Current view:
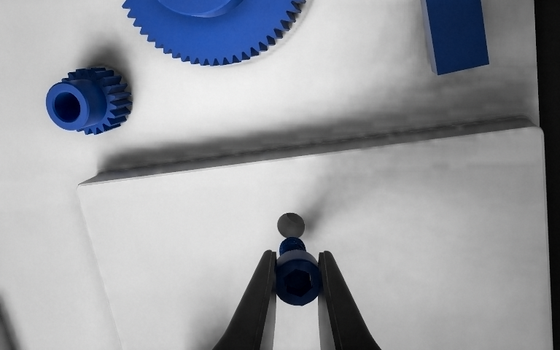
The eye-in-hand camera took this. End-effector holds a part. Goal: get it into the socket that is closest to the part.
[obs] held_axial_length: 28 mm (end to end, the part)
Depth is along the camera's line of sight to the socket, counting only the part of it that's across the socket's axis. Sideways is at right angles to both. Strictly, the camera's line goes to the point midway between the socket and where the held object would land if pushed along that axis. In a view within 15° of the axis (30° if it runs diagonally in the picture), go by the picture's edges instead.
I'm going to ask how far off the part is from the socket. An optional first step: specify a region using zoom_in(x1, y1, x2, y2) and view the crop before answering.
zoom_in(220, 190, 340, 310)
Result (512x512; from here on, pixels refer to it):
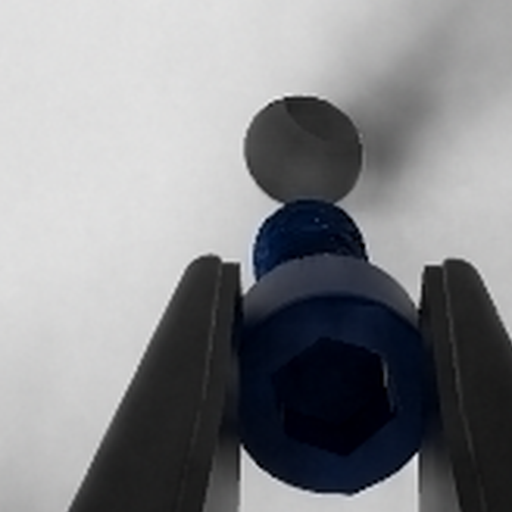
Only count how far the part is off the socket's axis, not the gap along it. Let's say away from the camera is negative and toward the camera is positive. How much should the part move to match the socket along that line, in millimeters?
+4.1 mm
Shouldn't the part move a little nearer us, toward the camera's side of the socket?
Yes
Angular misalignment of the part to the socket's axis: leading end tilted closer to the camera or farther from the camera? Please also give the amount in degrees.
farther, 12°
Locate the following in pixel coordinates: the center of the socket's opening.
(303, 153)
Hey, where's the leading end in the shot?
(308, 251)
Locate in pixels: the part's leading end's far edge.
(286, 301)
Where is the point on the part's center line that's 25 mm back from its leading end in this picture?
(330, 377)
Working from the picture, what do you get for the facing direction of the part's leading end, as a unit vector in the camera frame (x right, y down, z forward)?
[-0.03, -0.15, 0.99]
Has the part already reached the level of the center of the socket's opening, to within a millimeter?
no
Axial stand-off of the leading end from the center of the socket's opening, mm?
6.1 mm
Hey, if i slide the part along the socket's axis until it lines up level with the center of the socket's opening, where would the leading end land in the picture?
(323, 217)
